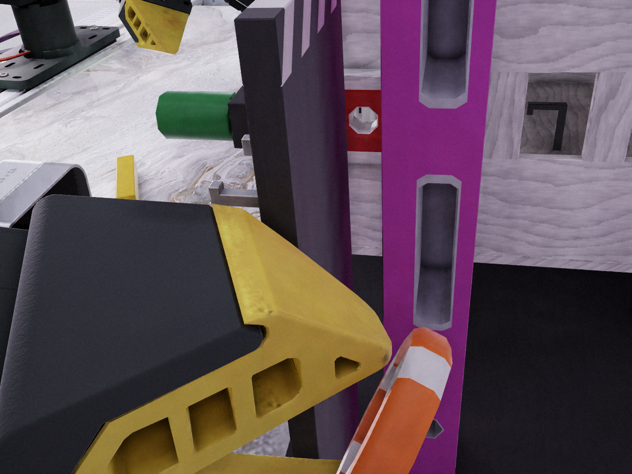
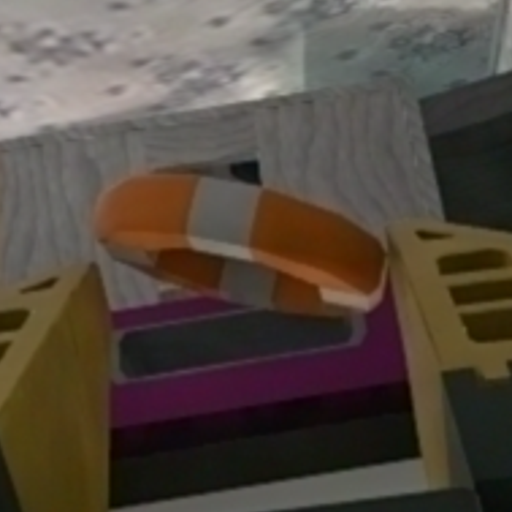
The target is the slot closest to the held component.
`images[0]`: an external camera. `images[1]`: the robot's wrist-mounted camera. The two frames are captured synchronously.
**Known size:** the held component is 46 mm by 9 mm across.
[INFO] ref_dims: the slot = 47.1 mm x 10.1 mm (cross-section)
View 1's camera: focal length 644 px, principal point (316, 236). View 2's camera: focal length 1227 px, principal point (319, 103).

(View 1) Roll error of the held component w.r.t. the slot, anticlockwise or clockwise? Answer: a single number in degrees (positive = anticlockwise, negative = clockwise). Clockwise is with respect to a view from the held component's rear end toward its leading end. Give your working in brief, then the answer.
Across its leading end, its midline runs from (397, 351) to (430, 368)
Matched to the slot, that would run from (395, 355) to (432, 364)
So it's rolled about 21° clockwise
Answer: -21

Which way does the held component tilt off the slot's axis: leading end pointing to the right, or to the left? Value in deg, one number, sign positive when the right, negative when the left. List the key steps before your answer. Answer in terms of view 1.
Leading end at (413, 359)
30 mm back along its center line: (376, 457)
If it were straight, that would be at (404, 464)
The difference has a component of 28.6 px to the left
At about 4.96 px/mm, that's 28.6 / 4.96 = 5.8 mm
Its rear end leans asin(5.8 / 30) = 11° that way, so its leading end points to the right
Answer: 11

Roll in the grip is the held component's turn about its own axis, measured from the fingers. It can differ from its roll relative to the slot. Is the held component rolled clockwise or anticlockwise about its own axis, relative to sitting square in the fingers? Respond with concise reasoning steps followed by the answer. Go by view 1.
Across its leading end, its midline runs from (397, 351) to (430, 368)
Square in the fingers, that would run from (395, 355) to (432, 364)
So it's rolled about 19° clockwise
Answer: clockwise

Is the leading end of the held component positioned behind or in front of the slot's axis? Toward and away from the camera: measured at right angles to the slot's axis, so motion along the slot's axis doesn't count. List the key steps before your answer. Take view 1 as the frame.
View 1: leading end at (413, 359), slot at (435, 258)
View 2: leading end at (255, 281), slot at (235, 337)
Let g be the gap along the axis, d the offset away from view 1's camera, and s the offset to the right in view 1
s ≈ -3.3 mm
In view 1 it looks 24.7 mm out along the axis: 0.58 g + 0.81 d + 0.01 s = 24.7
In view 2 it looks 6.5 mm across the axis (right is positive): 0.97 d + 0.23 s = 6.5
Solving: g = 32.2 mm, d = 7.5 mm
Answer: behind
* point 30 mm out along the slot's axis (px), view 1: (430, 332)
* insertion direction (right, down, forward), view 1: [0.19, -0.56, 0.81]
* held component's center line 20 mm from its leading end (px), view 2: (243, 253)
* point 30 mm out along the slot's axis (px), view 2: (214, 275)
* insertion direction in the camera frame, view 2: [0.07, 0.53, 0.84]
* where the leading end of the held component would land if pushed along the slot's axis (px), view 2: (273, 348)
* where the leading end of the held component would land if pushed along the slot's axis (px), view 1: (421, 279)

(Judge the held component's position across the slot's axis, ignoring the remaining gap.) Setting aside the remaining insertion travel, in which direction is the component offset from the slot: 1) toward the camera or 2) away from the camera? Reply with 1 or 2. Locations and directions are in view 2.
1

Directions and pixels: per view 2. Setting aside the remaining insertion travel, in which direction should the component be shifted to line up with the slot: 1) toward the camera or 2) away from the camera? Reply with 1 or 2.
2
